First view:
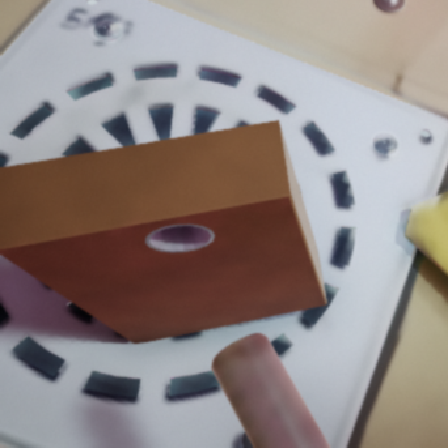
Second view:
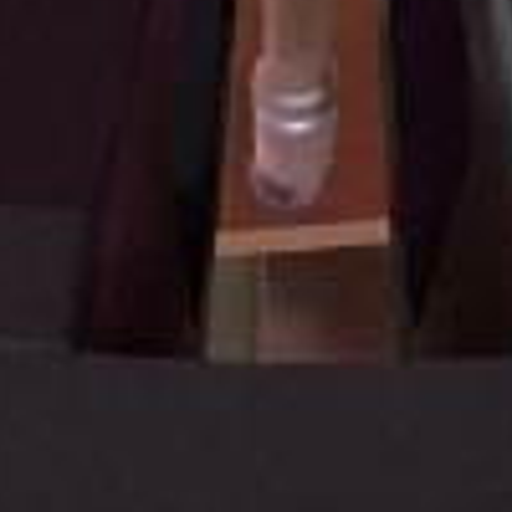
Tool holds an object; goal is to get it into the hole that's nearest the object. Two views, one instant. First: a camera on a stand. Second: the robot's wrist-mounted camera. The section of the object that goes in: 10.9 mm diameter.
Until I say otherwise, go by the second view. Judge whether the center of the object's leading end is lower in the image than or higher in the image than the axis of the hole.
lower
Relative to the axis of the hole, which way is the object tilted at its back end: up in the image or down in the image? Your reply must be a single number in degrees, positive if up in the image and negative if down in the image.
1
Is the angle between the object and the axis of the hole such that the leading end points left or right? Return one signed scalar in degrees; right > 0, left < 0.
21
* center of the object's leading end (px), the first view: x=237, y=348
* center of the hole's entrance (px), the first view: x=180, y=238
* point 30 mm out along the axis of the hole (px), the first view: x=191, y=384
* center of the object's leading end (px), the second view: x=293, y=157
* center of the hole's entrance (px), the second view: x=284, y=174
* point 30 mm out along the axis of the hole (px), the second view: x=358, y=119
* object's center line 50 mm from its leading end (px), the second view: x=297, y=29
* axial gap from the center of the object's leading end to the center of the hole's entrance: 26 mm
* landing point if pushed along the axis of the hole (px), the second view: x=232, y=203
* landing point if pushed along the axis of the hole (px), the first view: x=223, y=220
